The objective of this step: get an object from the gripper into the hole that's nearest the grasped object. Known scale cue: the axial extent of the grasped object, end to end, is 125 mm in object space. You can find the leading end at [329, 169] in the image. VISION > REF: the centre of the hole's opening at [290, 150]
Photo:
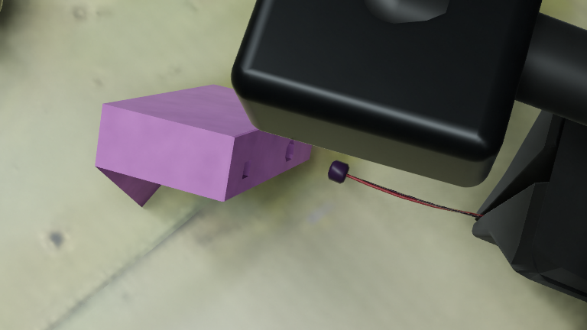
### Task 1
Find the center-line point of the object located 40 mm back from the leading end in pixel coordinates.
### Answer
[458, 215]
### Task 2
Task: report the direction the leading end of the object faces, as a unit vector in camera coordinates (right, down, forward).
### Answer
[-0.93, -0.34, 0.13]
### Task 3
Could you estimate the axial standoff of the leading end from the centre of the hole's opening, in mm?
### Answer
13.9 mm
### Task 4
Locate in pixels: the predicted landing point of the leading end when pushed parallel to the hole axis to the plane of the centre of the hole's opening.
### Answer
[286, 158]
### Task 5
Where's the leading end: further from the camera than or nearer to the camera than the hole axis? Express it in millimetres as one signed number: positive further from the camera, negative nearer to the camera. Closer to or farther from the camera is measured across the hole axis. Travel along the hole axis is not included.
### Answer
-1.4
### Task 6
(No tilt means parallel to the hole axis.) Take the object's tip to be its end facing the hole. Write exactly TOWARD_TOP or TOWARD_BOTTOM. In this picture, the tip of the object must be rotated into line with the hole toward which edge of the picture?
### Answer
TOWARD_BOTTOM
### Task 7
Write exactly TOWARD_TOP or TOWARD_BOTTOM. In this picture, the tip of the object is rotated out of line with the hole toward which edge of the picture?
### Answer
TOWARD_TOP
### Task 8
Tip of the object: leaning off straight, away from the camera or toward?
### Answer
Toward
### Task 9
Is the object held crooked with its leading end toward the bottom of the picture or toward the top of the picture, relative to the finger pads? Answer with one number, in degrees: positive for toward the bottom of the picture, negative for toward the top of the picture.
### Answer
-3
